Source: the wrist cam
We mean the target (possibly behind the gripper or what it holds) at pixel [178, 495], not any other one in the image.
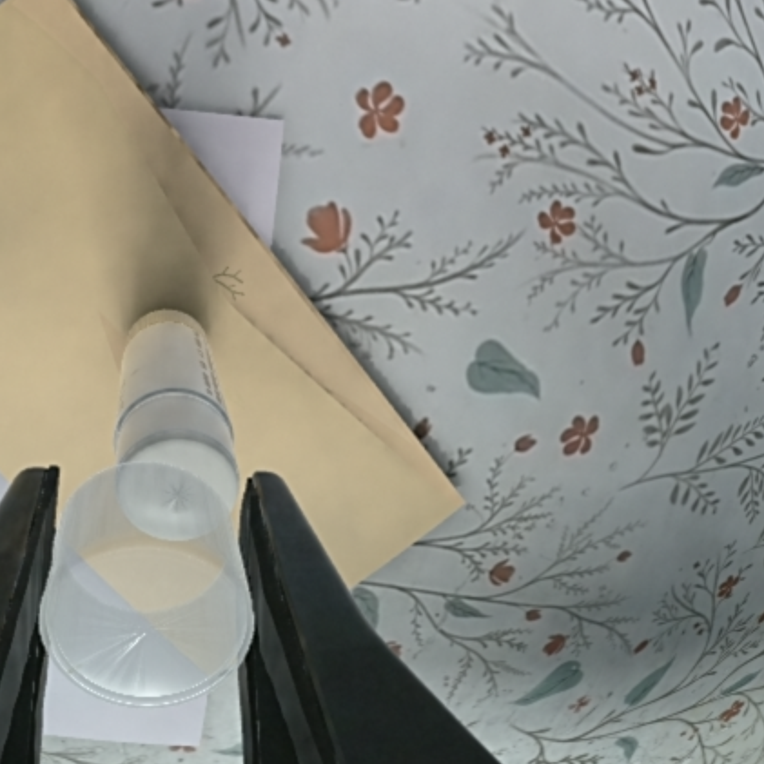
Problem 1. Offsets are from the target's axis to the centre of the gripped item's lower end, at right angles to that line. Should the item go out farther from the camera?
Yes
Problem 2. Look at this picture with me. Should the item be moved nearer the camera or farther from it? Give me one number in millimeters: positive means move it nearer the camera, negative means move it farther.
-7.0 mm
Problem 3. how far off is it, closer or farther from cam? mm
closer, 7.0 mm
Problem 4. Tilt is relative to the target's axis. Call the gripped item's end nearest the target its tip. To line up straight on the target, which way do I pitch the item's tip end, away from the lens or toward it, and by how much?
Toward the lens, 6°
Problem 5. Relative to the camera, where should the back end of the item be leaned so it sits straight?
Away from the camera
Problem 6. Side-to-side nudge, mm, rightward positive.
5.6 mm
